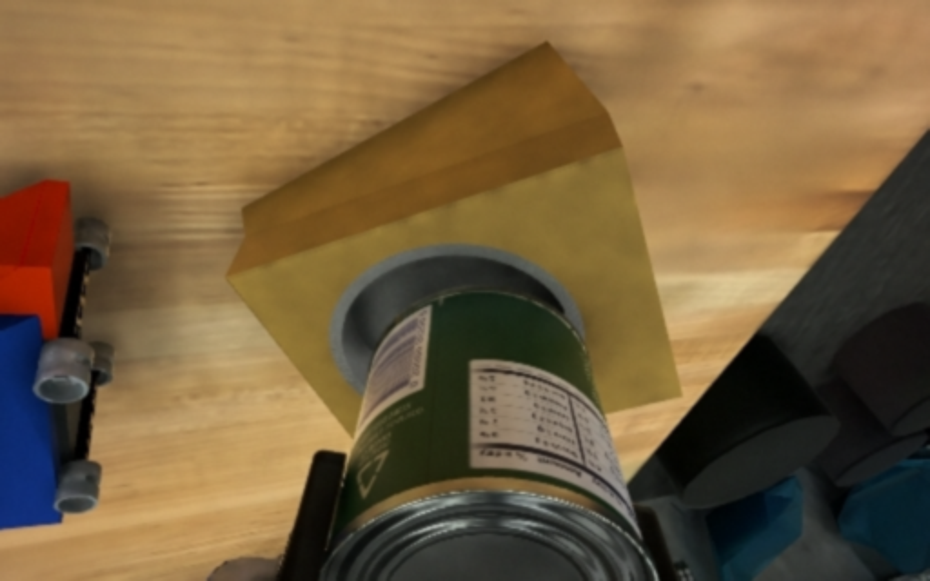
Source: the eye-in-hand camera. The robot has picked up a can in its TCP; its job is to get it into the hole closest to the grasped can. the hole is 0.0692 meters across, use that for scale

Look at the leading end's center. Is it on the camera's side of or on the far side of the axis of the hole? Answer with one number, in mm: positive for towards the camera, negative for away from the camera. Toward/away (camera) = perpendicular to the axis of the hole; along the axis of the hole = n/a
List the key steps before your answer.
Leading end at (479, 382), hole at (456, 347)
Gap along the axis ≈ 8.2 mm
Pushed straight in, it lands at (479, 362)
Its miss has a component of 15.0 px away from the camera
Scale that way ≈ 2.32 px/mm
Offset = 15.0 / 2.32 = 6.5 mm
Answer: -6.5

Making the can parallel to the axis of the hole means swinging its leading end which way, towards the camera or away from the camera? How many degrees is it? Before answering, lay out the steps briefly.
If it were straight, the can would be seen about 48° from end-on
It's seen about 36° from end-on
Its back end leans 48 - 36 = 12° towards the camera, so its leading end points away from the camera
Answer: Towards, 12°
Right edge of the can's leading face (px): (590, 382)
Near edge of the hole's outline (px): (455, 255)
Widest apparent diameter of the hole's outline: 230 px
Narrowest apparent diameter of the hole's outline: 165 px
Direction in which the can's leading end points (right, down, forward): [0.00, -0.47, 0.88]
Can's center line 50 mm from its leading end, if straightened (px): (482, 539)
